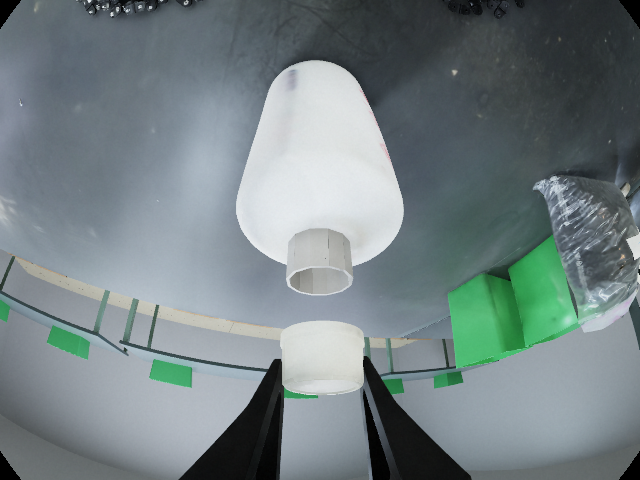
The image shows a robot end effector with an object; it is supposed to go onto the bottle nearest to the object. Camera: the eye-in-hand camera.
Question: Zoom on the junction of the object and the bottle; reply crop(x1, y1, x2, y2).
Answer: crop(230, 220, 420, 410)
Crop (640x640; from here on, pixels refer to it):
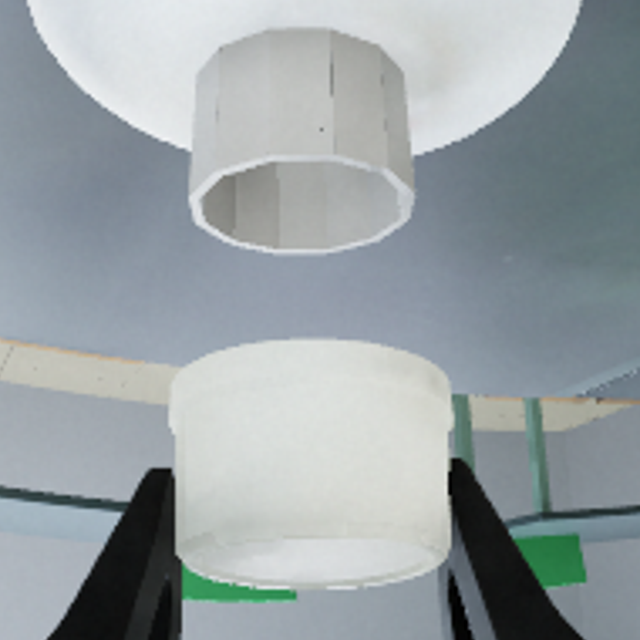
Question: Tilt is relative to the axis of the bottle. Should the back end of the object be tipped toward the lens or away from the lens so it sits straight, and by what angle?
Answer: Away from the lens, 10°
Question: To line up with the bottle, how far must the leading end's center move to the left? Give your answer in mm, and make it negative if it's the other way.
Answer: 1
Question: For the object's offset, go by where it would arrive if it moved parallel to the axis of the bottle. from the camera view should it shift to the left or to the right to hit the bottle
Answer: to the left
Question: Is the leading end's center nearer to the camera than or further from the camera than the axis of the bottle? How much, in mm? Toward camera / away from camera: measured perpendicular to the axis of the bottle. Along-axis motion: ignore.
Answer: further, 13 mm
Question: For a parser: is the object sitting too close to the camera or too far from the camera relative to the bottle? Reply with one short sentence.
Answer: It is too far from the camera.
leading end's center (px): (311, 394)
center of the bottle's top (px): (302, 209)
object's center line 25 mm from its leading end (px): (315, 561)
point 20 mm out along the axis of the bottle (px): (304, 343)
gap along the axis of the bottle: 24 mm
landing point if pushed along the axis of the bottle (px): (308, 245)
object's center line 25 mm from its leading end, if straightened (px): (314, 565)
